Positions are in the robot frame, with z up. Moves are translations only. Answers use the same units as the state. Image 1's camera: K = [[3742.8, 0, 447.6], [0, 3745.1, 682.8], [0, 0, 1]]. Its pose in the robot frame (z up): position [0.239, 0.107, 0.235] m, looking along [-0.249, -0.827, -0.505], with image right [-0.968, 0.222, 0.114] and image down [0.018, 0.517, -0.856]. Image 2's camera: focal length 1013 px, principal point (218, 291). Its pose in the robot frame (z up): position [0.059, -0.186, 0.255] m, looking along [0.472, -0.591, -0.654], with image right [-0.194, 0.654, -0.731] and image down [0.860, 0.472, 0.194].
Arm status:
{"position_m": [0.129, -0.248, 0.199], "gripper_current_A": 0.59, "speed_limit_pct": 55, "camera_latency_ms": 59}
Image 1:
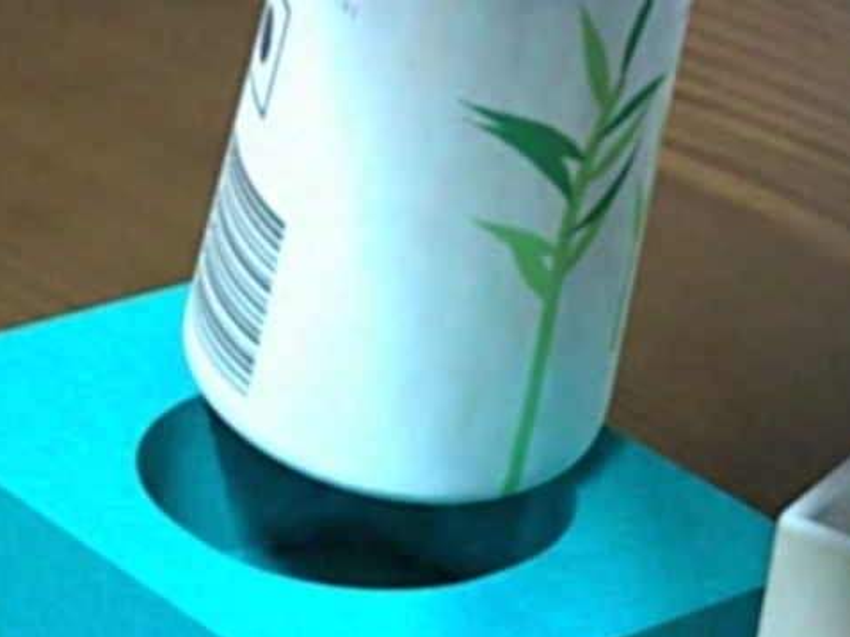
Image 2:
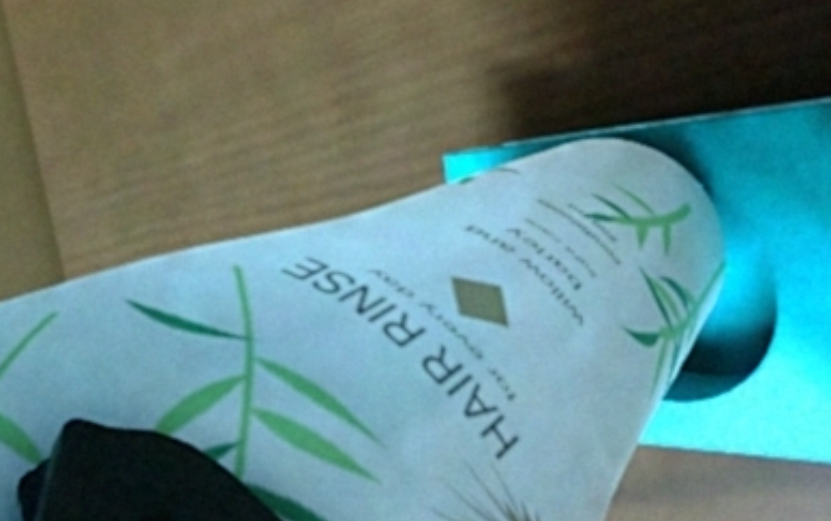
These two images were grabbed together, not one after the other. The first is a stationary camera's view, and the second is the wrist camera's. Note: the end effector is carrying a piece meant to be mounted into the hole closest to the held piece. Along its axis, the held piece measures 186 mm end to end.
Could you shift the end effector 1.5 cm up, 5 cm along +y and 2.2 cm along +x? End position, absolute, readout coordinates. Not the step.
[0.151, -0.198, 0.214]
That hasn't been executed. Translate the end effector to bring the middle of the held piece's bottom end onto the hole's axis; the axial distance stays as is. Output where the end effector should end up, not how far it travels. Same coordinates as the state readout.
[0.135, -0.238, 0.199]
